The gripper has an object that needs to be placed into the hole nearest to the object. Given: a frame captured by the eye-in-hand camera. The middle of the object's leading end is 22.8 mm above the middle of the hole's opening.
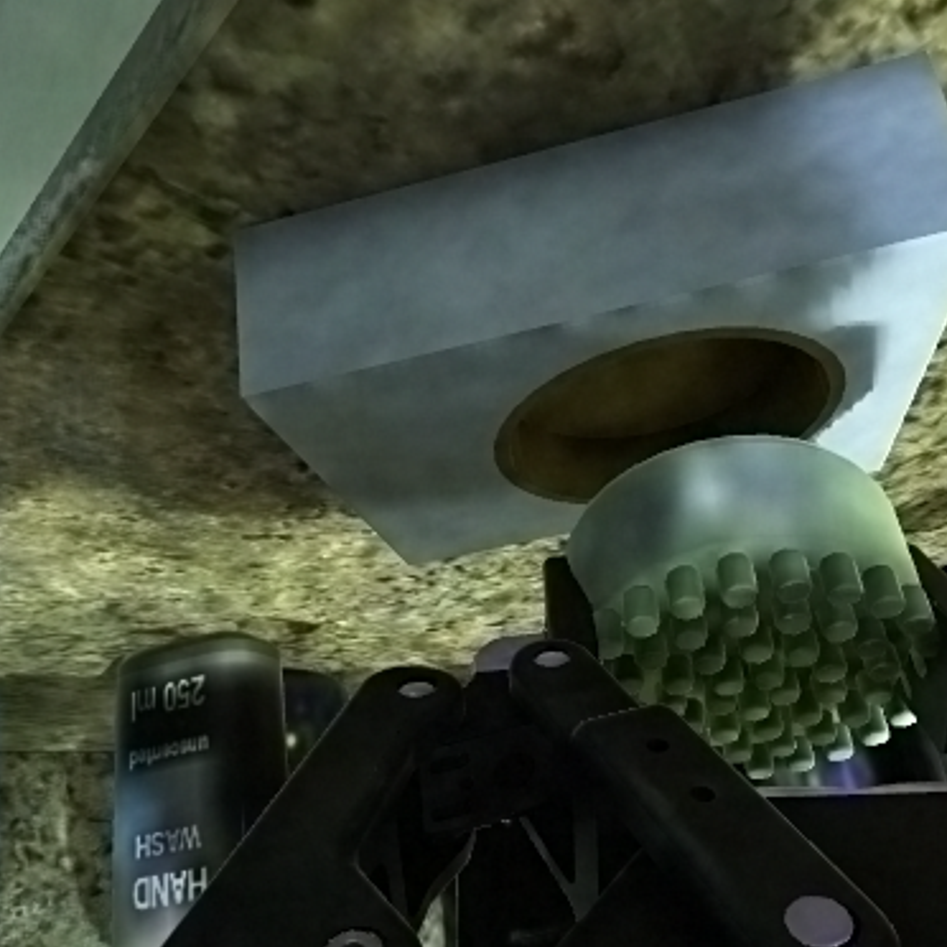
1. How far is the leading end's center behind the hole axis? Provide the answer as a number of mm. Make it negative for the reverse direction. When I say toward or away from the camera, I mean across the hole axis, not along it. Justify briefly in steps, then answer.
Leading end at (721, 542), hole at (666, 431)
Gap along the axis ≈ 22.8 mm
Pushed straight in, it lands at (696, 437)
Its miss has a component of 12.8 px away from the viewer
Scale that way ≈ 2.22 px/mm
Offset = 12.8 / 2.22 = 5.8 mm
=> 5.8
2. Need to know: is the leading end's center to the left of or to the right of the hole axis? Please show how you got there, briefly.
Leading end at (721, 542), hole at (666, 431)
Gap along the axis ≈ 22.8 mm
Pushed straight in, it lands at (696, 437)
Its miss has a component of 28.2 px to the right
Scale that way ≈ 5.18 px/mm
Offset = 28.2 / 5.18 = 5.4 mm
=> Right
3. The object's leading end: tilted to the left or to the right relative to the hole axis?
Right
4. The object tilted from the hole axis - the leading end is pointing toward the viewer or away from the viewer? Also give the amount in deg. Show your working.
If it were straight, the object would be seen about 71° from end-on
It's seen about 51° from end-on
Its back end leans 71 - 51 = 20° toward the viewer, so its leading end points away from the viewer
=> Away, 20 degrees
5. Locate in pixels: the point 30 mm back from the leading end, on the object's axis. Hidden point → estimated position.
(747, 677)
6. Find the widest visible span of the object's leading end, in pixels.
315 px
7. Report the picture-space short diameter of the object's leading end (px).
195 px
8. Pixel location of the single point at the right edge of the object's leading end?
(881, 511)
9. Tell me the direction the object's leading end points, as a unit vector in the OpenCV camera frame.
[-0.01, -0.78, 0.63]
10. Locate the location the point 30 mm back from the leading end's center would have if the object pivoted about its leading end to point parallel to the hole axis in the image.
(757, 696)
